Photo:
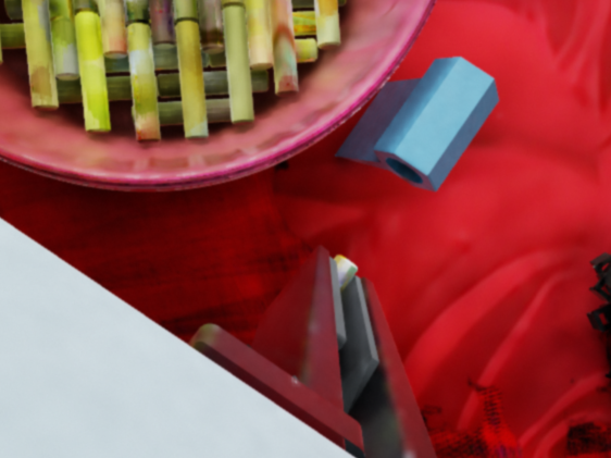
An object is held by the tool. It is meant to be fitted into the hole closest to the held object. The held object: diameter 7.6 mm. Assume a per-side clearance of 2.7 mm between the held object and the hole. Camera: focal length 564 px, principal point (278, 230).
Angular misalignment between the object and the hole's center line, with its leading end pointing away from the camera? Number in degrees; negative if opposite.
-1
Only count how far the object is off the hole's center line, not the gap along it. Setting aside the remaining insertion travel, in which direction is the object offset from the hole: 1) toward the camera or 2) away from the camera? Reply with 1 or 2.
2
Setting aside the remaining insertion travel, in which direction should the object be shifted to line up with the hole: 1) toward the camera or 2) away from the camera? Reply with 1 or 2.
1
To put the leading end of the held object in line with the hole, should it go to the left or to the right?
left
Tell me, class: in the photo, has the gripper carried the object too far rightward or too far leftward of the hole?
It has carried it too far rightward.
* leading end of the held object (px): (348, 260)
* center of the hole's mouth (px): (403, 170)
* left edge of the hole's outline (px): (385, 158)
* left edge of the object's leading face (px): (338, 253)
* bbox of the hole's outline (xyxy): [385, 157, 422, 183]
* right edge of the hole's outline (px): (422, 183)
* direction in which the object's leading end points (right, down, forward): [0.58, -0.81, 0.02]
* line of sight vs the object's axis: 87°
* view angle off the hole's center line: 76°
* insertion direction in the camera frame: [0.57, -0.82, 0.04]
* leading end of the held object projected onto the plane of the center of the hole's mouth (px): (407, 175)
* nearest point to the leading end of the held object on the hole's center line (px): (344, 256)
